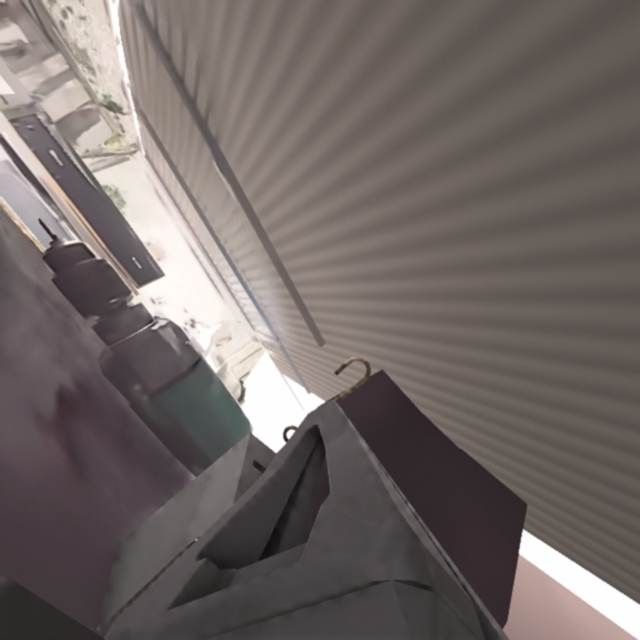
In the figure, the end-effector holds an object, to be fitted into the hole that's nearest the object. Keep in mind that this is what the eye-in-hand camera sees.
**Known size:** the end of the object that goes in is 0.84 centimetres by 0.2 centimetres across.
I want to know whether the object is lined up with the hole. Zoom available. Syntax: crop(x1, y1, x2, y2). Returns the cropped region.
crop(210, 410, 310, 510)
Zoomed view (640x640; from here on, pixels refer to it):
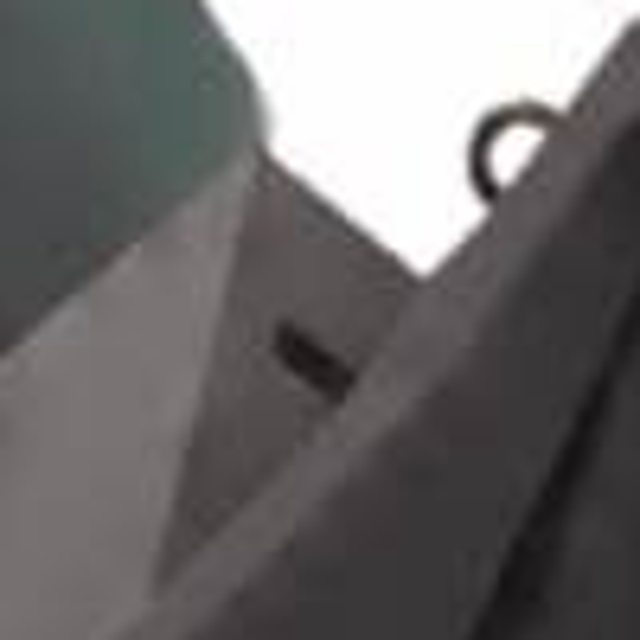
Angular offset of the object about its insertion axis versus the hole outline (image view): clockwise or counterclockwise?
clockwise
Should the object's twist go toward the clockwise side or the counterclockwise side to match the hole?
counterclockwise
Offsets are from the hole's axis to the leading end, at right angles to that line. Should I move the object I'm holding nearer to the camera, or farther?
I should move it nearer.
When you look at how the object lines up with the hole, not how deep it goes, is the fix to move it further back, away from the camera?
No
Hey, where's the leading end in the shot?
(475, 198)
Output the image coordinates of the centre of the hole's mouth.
(328, 374)
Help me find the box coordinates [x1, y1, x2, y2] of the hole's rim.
[274, 320, 380, 428]
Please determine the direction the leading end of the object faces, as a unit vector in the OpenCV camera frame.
[-0.78, 0.63, -0.01]
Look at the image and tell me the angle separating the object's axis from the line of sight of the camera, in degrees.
69
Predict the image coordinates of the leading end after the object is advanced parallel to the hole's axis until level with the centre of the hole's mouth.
(331, 317)
